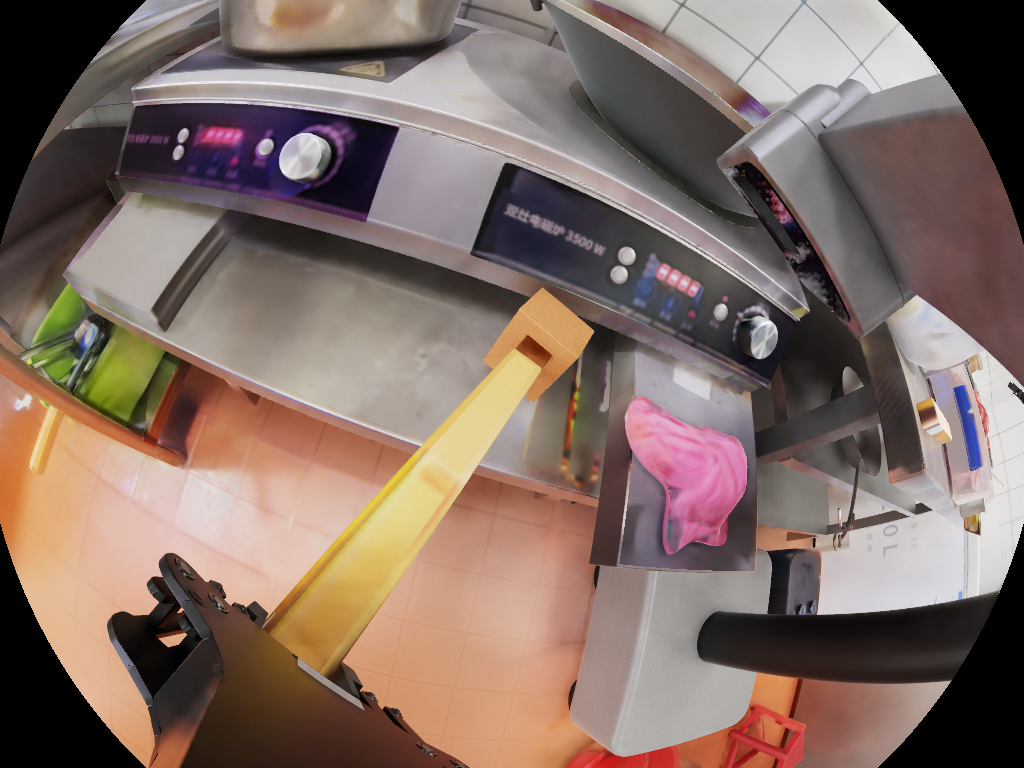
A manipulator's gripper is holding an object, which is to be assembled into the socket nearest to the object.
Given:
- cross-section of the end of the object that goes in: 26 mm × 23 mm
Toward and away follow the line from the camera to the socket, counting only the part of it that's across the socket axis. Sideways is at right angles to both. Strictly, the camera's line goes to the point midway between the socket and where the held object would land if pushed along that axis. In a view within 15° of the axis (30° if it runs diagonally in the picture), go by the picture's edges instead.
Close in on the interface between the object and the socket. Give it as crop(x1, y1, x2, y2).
crop(410, 330, 570, 490)
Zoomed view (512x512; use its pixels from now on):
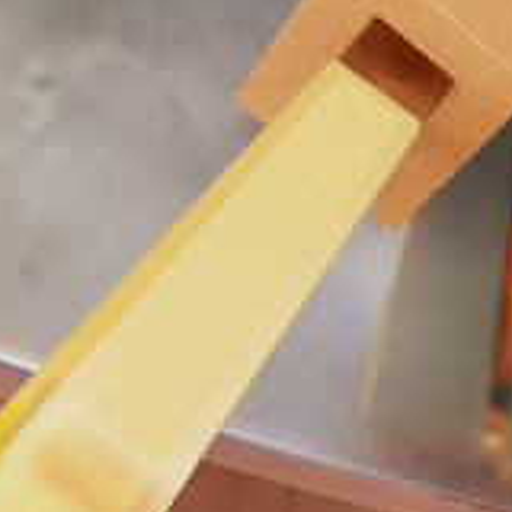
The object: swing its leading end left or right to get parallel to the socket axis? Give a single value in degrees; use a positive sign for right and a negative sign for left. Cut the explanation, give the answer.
0
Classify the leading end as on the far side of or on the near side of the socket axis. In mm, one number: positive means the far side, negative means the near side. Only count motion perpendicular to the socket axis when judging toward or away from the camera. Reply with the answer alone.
-2
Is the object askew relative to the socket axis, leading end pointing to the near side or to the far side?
far side
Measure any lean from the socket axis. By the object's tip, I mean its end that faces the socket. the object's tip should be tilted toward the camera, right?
yes
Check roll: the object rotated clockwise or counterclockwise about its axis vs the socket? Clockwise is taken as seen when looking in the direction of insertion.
counterclockwise
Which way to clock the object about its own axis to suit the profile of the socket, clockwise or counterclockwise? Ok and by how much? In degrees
5° clockwise
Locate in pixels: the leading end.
(356, 121)
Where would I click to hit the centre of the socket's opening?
(392, 80)
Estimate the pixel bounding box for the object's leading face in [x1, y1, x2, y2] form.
[290, 53, 425, 185]
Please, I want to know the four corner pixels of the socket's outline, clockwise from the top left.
(373, 11), (464, 87), (410, 145), (325, 73)
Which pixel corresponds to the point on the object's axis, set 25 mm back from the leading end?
(309, 180)
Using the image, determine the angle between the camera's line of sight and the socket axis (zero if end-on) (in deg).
40
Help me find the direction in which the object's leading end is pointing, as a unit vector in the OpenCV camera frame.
[0.40, -0.52, 0.75]
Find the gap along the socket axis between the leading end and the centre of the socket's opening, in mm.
21
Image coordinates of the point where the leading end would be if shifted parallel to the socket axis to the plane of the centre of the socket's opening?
(394, 74)
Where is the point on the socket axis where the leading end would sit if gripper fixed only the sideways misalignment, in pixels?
(355, 127)
